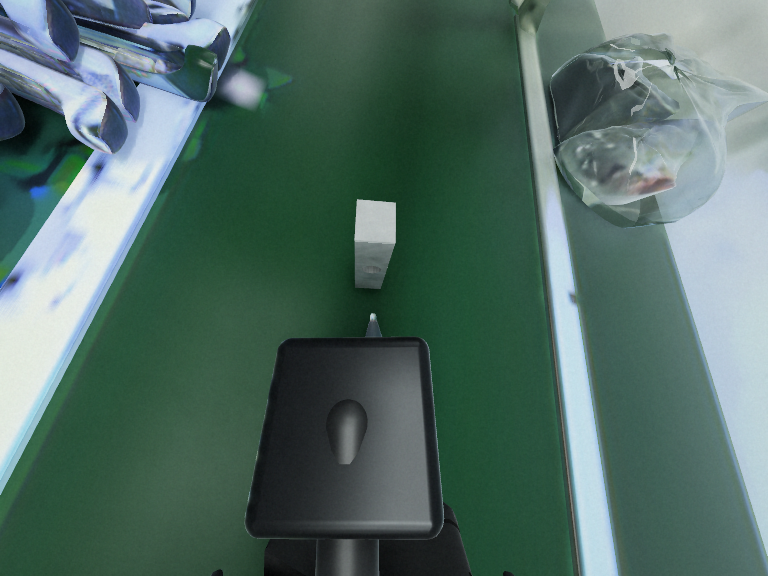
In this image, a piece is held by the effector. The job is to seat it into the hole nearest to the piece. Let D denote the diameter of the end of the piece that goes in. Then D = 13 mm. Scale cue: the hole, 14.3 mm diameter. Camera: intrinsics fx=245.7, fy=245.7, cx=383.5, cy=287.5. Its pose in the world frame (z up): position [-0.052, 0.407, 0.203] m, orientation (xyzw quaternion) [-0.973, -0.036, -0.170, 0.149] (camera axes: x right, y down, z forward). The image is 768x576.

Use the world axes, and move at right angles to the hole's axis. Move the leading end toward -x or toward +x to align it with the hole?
-x
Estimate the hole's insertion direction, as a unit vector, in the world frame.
[0.00, 1.00, 0.00]
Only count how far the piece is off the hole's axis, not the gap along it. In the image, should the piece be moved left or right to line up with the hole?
Left
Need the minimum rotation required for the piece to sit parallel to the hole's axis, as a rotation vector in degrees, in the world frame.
[-7, 0, -5]
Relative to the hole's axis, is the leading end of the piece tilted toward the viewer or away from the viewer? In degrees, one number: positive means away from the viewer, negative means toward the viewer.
-9
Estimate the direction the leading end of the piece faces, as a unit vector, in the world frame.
[-0.09, 0.99, 0.13]
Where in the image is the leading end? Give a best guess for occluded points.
[373, 313]
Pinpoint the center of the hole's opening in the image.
[371, 269]
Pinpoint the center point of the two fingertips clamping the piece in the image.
[376, 469]
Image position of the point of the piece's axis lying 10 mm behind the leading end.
[373, 328]
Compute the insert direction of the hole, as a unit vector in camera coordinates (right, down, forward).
[0.02, -0.95, 0.30]
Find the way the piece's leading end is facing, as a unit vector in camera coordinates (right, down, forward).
[-0.02, -0.99, 0.15]
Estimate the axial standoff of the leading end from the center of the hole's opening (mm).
33
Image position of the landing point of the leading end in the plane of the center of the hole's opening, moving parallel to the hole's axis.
[374, 269]
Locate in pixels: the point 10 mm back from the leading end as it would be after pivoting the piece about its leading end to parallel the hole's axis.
[372, 327]
